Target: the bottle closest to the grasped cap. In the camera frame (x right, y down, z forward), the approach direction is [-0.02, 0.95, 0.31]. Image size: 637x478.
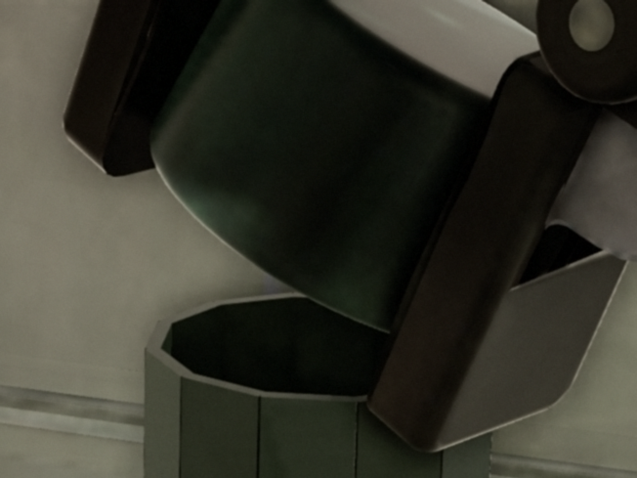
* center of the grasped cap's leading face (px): (321, 241)
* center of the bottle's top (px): (322, 342)
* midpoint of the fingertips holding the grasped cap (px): (299, 283)
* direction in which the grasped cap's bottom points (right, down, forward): [-0.47, 0.81, 0.36]
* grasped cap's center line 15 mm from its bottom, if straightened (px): (325, 80)
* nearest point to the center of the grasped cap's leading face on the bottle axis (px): (324, 241)
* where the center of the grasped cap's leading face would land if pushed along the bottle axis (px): (319, 342)

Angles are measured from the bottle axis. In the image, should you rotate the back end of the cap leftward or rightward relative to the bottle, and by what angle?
Leftward, 27°

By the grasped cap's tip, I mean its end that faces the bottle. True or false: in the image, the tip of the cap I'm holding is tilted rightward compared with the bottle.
False

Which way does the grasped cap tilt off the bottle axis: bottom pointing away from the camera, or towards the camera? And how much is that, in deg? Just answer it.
6° away

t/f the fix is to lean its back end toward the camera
false
